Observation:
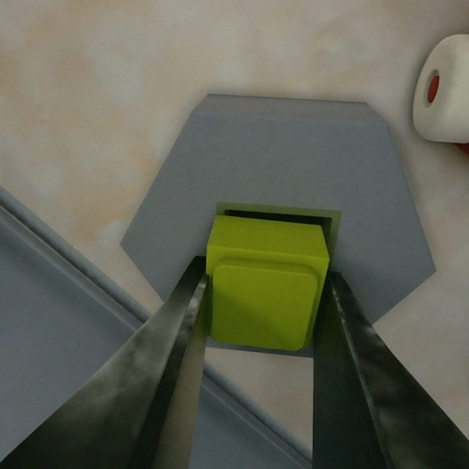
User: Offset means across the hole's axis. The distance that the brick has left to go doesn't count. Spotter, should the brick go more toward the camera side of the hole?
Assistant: Yes
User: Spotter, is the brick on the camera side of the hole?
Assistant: No
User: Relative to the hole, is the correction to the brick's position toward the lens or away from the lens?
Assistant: Toward the lens
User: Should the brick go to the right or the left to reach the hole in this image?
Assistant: The right
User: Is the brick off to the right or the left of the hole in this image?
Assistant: The left
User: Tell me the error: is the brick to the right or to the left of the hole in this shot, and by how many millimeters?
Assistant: To the left, 3 millimeters
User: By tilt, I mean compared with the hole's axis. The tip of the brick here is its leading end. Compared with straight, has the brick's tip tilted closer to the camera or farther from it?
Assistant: Farther from the camera.
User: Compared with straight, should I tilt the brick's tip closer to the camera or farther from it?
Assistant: Closer to the camera.
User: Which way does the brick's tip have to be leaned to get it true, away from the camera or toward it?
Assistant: Toward
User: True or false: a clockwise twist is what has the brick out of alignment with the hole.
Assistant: True
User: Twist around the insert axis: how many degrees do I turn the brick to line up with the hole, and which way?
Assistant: 2°, counterclockwise
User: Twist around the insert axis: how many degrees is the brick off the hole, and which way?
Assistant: 2°, clockwise
